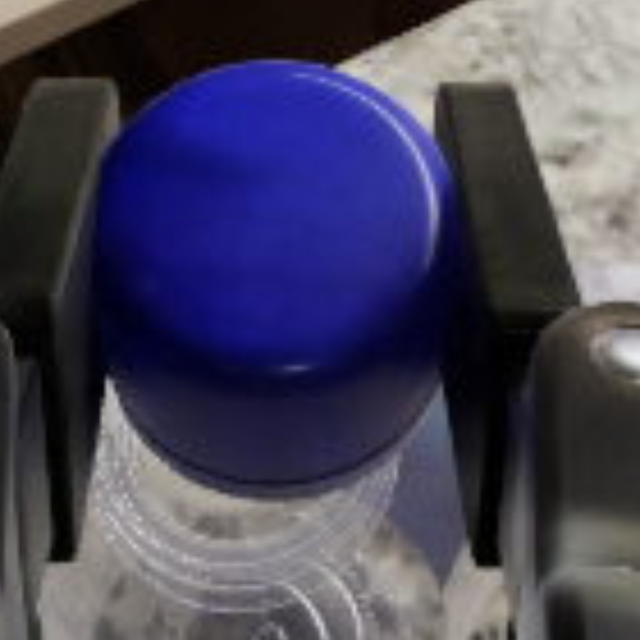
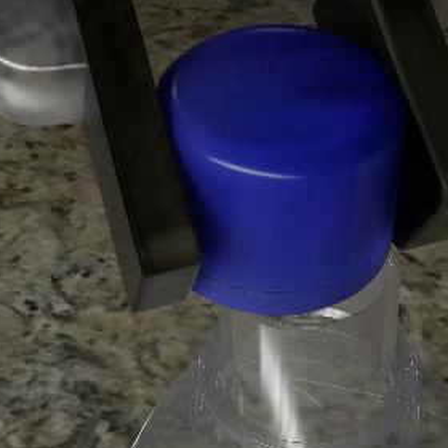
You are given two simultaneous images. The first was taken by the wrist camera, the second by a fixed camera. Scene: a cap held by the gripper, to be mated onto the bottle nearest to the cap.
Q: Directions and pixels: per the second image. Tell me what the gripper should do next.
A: Swing the cap's tail end 2 degrees to the left and 6 degrees further from the camera, pivoting on its leading end. Shift the cap 4.6 mm to the right and 1.4 mm further from the camera. Then guide it straight on.
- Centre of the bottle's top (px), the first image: (229, 360)
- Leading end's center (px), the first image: (277, 333)
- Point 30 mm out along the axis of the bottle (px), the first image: (210, 231)
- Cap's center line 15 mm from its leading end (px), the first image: (274, 250)
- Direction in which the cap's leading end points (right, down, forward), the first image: [0.00, 0.64, 0.77]
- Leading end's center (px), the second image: (274, 228)
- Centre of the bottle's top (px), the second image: (308, 268)
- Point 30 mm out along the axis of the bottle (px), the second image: (310, 78)
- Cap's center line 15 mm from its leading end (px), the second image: (277, 140)
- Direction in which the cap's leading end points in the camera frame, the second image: [-0.02, 0.71, 0.71]
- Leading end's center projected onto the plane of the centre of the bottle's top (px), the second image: (274, 275)
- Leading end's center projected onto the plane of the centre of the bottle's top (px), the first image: (279, 362)
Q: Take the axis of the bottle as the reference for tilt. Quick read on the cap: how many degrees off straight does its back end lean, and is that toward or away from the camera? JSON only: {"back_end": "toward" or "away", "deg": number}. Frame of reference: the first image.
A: {"back_end": "away", "deg": 6}
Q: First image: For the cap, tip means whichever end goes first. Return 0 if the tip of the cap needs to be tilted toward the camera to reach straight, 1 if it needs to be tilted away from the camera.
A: 1
